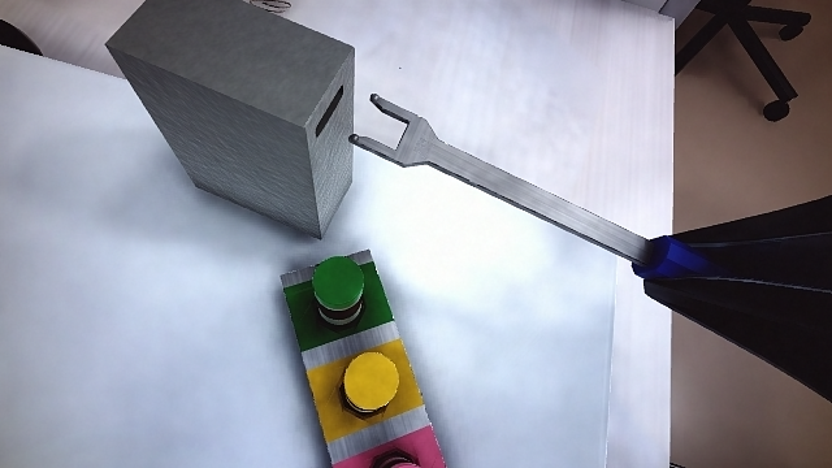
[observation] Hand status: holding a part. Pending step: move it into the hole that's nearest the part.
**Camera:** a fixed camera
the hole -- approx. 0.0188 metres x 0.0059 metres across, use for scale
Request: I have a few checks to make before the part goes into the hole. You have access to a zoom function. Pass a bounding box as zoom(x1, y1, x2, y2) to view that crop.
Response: zoom(270, 0, 600, 330)
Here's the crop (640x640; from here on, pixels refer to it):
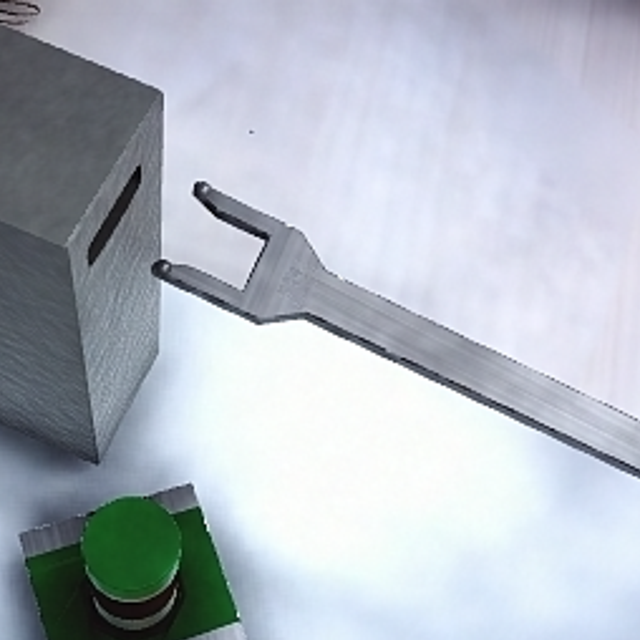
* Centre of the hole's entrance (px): (115, 216)
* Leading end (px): (173, 225)
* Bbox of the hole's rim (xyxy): [87, 164, 141, 266]
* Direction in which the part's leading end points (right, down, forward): [-0.91, -0.42, -0.06]
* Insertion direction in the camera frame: [-0.92, -0.39, 0.03]
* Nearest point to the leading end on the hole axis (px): (170, 239)
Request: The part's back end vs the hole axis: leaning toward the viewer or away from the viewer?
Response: Away
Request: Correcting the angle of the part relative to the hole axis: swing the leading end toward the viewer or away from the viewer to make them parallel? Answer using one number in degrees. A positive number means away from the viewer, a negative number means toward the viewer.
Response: 5
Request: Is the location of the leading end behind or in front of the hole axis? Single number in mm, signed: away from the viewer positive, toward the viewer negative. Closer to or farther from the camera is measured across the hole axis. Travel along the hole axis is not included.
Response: -1.1
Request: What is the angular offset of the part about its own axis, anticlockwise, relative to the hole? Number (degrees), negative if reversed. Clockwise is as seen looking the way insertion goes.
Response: 9
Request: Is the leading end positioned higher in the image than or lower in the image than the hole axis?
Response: Higher
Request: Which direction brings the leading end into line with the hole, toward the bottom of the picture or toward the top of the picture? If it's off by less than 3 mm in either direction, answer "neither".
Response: neither
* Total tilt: 5°
